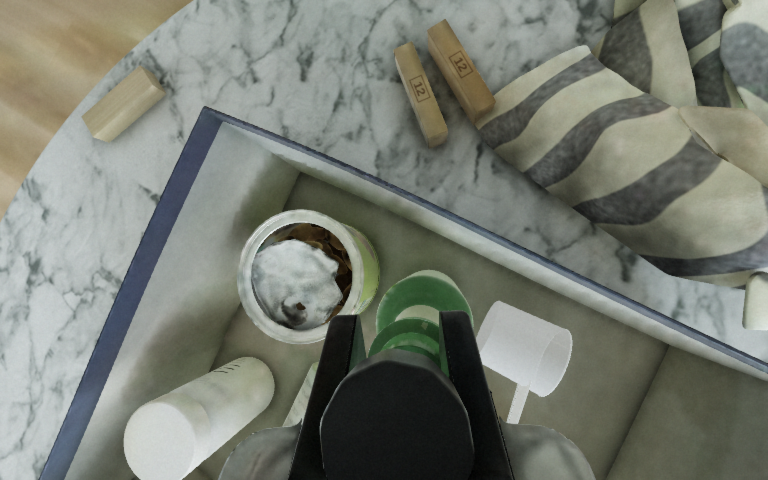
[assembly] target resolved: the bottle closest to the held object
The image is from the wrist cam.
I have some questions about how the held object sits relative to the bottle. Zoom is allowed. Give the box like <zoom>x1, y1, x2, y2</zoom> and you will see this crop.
<zoom>300, 250, 530, 480</zoom>
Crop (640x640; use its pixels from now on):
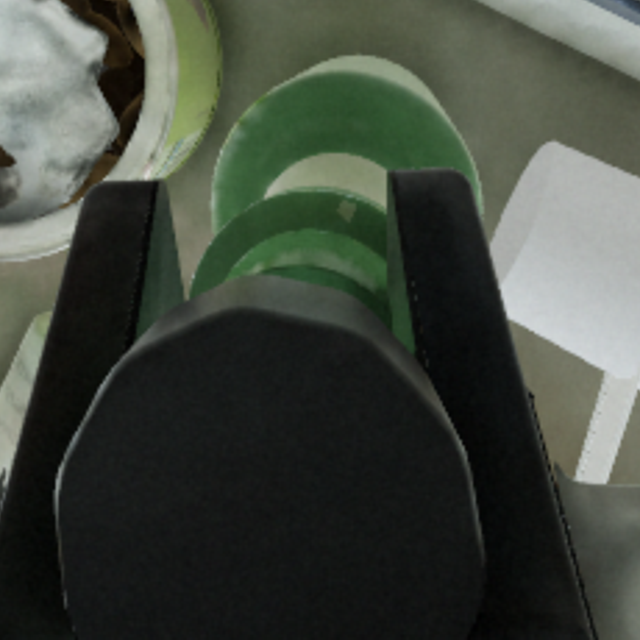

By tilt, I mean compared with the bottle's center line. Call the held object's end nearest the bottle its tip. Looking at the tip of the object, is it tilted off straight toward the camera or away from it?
Away

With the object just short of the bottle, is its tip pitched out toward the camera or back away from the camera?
Back away from the camera

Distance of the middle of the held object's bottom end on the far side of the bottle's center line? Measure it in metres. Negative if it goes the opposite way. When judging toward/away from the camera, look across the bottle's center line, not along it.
-0.0033

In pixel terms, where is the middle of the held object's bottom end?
[275, 448]

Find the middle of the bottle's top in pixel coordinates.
[302, 378]

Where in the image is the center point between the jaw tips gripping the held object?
[279, 248]

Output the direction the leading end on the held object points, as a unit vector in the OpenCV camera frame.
[0.10, 0.17, 0.98]

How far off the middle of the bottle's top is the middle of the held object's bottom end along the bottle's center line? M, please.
0.0220 m

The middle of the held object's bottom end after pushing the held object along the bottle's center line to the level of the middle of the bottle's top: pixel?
[304, 340]
